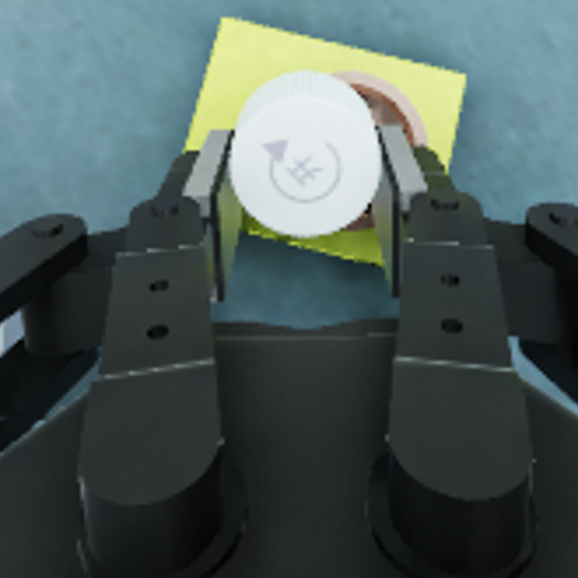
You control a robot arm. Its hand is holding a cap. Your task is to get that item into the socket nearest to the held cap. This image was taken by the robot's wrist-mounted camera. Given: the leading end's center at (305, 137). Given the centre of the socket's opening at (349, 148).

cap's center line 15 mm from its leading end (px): (305, 162)
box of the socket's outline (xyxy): [283, 83, 415, 217]

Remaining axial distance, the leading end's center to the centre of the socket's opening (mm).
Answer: Can't tell exactly from nearly end-on: about 6 to 23 mm. A side view would help.
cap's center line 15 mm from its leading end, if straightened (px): (305, 130)
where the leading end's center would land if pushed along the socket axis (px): (305, 141)

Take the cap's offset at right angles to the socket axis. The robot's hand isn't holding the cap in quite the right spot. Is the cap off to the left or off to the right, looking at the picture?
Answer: It's off to the left.

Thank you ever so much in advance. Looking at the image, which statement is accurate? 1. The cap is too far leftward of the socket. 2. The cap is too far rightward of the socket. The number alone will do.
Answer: 1

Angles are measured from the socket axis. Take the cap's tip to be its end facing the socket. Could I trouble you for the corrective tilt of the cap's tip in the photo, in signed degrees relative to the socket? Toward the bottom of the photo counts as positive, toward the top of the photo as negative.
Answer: +26°

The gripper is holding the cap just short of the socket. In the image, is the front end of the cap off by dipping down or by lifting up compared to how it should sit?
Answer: up

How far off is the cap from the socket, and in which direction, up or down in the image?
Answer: 1.7 mm up

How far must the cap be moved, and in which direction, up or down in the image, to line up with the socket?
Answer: 1.7 mm down
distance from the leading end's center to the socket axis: 11.0 mm
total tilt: 26°
